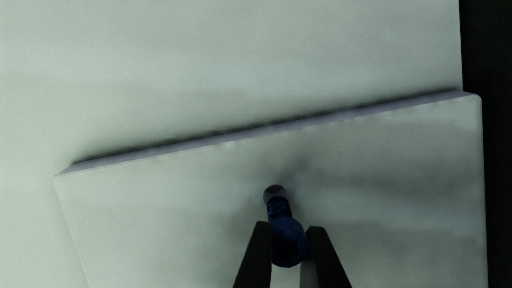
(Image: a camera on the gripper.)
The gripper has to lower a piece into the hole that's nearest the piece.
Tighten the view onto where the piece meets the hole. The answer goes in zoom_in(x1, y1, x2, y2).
zoom_in(240, 150, 340, 250)
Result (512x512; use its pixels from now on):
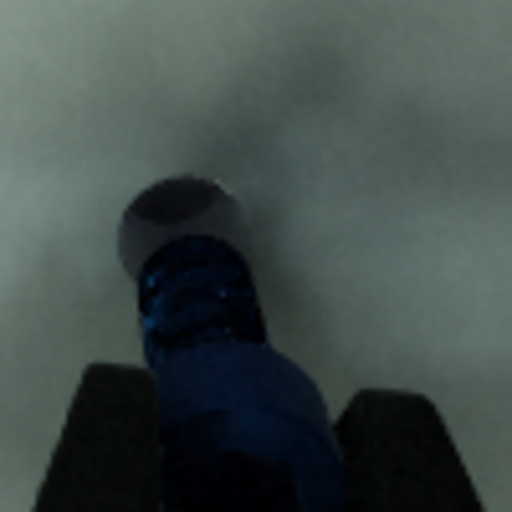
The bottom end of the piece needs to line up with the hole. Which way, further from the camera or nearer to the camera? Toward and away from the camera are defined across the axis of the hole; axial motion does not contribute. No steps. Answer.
nearer
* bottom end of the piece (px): (193, 285)
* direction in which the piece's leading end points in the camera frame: [-0.03, -0.28, 0.96]
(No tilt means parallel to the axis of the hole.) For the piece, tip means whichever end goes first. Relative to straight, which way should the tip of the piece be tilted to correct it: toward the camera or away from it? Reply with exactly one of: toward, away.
away
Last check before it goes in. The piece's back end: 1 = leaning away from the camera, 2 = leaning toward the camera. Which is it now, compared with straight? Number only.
1
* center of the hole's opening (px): (184, 238)
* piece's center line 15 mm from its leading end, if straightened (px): (216, 382)
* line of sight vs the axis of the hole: 22.8 degrees
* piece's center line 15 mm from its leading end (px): (214, 389)
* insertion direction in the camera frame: [-0.04, -0.24, 0.97]
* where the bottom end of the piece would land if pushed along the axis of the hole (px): (193, 283)
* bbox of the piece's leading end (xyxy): [135, 231, 251, 337]
